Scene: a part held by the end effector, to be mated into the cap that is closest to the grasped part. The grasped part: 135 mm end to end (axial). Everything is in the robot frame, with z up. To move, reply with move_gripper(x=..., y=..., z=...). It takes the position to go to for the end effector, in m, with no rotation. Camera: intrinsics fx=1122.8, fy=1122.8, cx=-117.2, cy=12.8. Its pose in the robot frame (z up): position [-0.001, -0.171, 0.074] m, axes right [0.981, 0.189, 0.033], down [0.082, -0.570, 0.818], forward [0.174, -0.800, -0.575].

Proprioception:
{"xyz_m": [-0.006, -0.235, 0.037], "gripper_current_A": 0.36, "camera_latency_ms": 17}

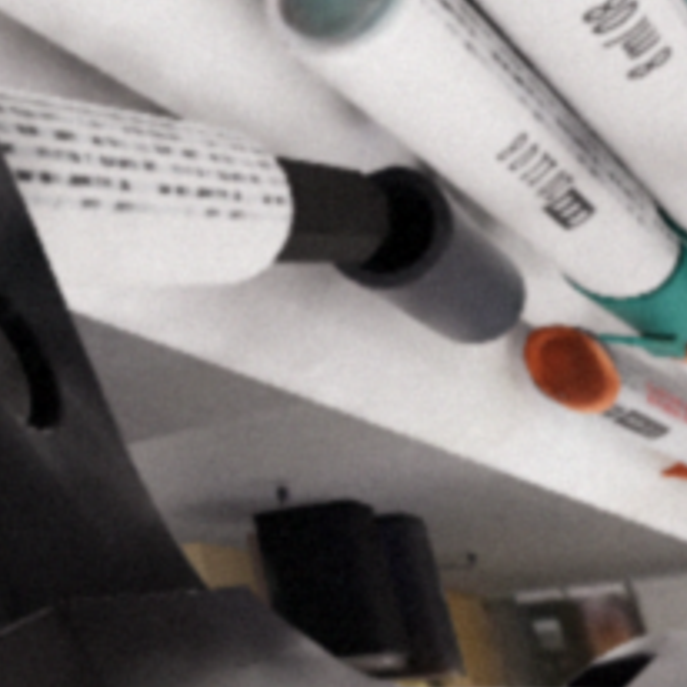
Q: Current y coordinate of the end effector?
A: -0.235
